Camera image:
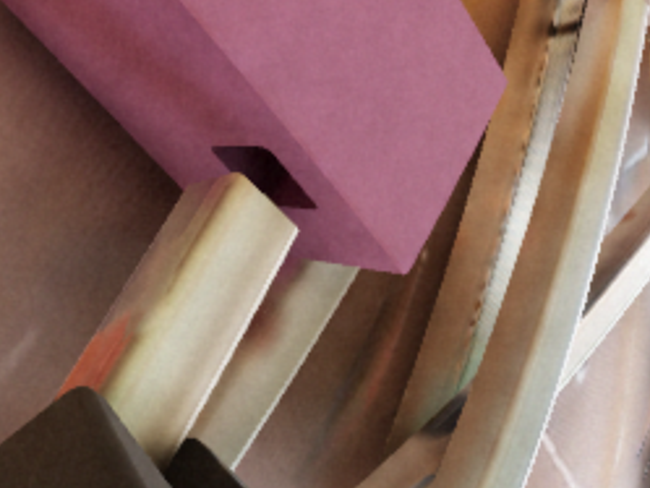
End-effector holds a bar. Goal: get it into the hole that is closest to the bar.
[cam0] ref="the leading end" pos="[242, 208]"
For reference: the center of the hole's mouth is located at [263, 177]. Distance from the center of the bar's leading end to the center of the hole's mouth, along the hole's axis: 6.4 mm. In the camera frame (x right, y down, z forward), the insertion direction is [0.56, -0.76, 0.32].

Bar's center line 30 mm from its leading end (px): [125, 406]
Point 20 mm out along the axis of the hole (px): [181, 296]
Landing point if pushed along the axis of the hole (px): [267, 171]
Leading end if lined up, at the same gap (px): [238, 214]
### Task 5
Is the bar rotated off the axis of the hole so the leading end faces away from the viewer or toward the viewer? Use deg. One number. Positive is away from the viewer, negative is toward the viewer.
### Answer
7
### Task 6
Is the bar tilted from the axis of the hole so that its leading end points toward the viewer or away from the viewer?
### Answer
Away
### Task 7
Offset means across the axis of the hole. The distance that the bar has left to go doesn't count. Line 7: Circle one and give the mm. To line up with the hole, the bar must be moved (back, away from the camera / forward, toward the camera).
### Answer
Back, away from the camera, 3 mm
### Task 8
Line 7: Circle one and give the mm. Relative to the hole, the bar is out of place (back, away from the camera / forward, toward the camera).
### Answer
Forward, toward the camera, 3 mm
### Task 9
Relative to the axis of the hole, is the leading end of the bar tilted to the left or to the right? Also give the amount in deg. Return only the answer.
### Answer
Left, 4°
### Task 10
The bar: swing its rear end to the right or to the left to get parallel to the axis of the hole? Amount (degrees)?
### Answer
Left, 4°
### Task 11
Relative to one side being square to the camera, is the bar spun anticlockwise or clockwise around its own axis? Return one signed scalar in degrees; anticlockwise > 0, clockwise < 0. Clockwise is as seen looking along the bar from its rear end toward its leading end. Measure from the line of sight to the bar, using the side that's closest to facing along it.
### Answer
-28
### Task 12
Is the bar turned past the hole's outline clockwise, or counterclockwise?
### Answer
counterclockwise
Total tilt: 8°
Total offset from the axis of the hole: 3 mm
